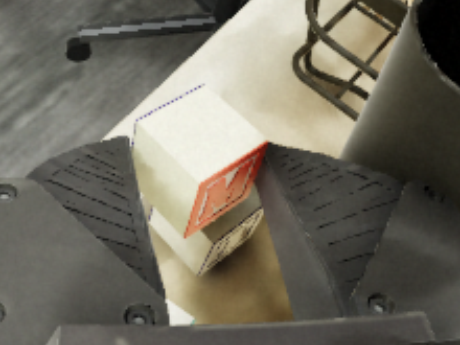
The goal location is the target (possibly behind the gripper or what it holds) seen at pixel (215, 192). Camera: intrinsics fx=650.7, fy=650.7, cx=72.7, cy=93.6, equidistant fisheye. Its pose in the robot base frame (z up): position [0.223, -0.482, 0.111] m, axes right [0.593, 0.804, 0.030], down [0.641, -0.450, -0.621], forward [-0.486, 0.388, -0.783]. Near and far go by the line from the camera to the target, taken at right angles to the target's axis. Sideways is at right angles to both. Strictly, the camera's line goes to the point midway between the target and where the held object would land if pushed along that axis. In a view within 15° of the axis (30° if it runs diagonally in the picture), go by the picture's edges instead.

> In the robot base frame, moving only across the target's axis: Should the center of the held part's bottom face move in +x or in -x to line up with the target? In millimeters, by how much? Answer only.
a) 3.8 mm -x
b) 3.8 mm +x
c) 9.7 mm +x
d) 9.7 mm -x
b

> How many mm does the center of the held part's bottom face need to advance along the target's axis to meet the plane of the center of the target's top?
11.2 mm

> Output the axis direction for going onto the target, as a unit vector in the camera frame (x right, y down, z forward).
[-0.03, 0.62, 0.78]

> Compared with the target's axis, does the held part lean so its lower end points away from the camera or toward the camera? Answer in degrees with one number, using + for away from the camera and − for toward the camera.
-6

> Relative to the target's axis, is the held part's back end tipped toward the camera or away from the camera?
Away

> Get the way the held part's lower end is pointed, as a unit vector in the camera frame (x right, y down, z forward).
[-0.03, 0.71, 0.71]

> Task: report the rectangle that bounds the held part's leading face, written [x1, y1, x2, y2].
[126, 141, 247, 240]

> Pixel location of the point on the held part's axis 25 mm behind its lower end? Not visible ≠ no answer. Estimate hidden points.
(200,139)

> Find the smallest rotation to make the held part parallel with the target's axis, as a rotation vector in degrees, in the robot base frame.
[4, 5, 0]

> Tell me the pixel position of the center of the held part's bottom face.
(187,188)

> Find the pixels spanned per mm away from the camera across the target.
2.4

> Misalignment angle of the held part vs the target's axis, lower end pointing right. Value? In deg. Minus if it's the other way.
3

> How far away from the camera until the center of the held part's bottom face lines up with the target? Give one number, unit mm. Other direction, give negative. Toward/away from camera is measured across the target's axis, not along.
9.5

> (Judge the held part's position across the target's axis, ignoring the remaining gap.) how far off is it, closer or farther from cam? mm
closer, 9.5 mm

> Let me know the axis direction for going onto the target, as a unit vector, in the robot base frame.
[0.00, 0.00, -1.00]

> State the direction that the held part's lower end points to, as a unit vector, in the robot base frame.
[0.09, -0.07, -0.99]

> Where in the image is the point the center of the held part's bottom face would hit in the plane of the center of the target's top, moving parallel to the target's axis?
(181,204)

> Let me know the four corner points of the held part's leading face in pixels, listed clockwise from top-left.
(126,178), (189,141), (247,197), (184,240)

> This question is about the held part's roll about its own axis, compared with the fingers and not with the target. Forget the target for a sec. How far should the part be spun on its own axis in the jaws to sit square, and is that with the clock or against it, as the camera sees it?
35 degrees with the clock
